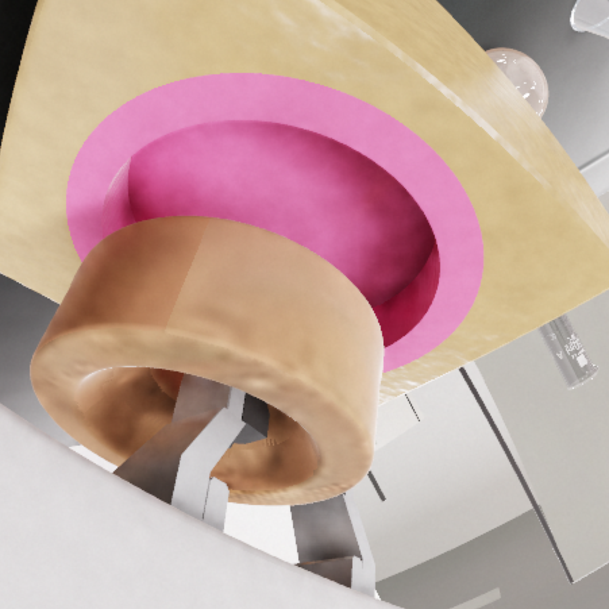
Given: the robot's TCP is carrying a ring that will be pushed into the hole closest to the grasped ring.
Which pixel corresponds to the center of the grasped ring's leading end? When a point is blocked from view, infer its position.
[224, 337]
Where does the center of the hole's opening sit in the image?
[263, 271]
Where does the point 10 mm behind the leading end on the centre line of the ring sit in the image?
[214, 369]
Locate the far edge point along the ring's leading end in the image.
[206, 407]
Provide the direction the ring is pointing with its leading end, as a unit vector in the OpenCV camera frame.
[0.17, -0.76, 0.63]
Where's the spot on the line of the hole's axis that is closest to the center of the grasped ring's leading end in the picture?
[252, 312]
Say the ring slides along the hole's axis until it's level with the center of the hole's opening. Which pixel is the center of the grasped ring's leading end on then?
[235, 298]
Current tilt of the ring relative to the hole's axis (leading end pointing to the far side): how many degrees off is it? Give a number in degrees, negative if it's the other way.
3
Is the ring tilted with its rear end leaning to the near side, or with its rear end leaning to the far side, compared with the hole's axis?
Near side
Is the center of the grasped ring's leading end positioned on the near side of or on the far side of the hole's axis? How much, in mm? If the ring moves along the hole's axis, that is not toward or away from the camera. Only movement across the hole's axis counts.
13.8 mm to the far side
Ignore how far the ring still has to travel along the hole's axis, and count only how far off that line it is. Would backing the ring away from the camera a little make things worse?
Yes
